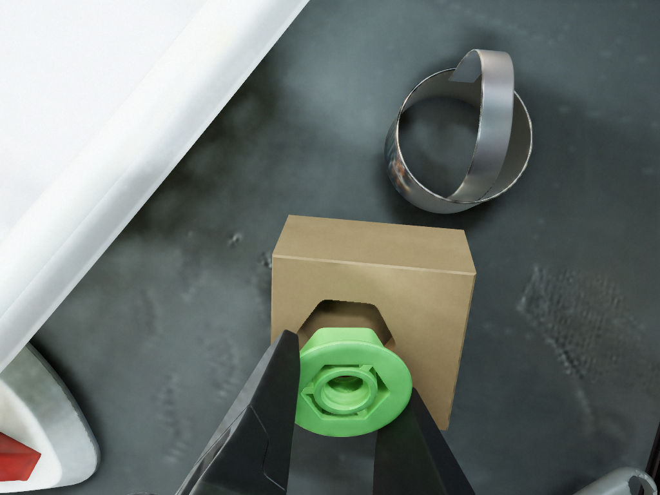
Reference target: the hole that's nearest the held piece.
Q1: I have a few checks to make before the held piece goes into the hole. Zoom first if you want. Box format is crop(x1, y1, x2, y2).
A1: crop(220, 240, 430, 450)
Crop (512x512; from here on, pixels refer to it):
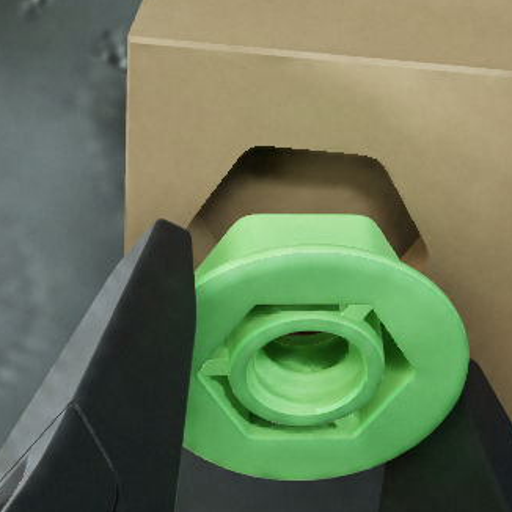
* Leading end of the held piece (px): [299, 293]
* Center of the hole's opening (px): [306, 245]
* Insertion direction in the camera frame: [0.09, -0.42, 0.90]
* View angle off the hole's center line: 34°
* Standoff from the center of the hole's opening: 7 mm
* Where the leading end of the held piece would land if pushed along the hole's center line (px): [304, 257]
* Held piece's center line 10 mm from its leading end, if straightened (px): [293, 349]
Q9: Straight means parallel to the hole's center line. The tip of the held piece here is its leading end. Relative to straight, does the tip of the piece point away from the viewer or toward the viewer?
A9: toward
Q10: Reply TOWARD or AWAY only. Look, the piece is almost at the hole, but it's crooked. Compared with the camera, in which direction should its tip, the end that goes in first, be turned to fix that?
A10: AWAY
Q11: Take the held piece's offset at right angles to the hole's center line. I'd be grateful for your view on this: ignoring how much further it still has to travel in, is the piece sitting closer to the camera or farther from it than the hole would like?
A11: farther
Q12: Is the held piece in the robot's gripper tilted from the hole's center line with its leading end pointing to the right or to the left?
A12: Left
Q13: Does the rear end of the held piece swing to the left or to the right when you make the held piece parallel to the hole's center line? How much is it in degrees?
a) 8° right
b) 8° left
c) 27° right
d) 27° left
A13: b
